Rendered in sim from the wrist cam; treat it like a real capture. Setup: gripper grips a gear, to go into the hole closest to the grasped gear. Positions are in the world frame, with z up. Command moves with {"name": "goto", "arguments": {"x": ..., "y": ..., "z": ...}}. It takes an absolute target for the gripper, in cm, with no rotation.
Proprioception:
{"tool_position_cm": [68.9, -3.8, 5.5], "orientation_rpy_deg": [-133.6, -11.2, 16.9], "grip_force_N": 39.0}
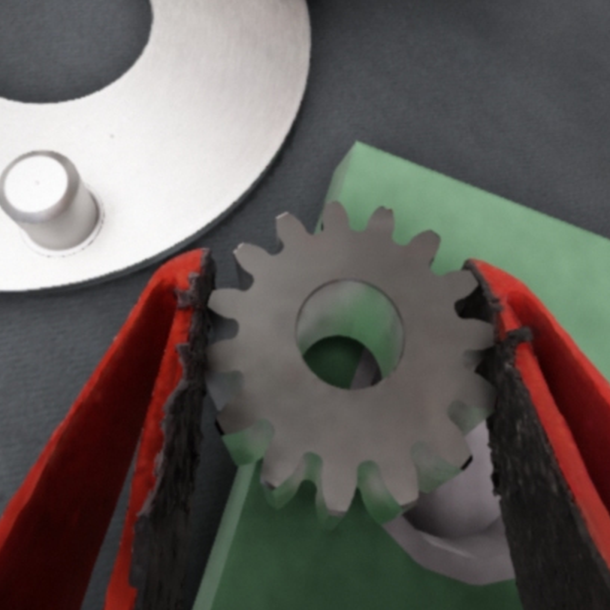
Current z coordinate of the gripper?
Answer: 5.5
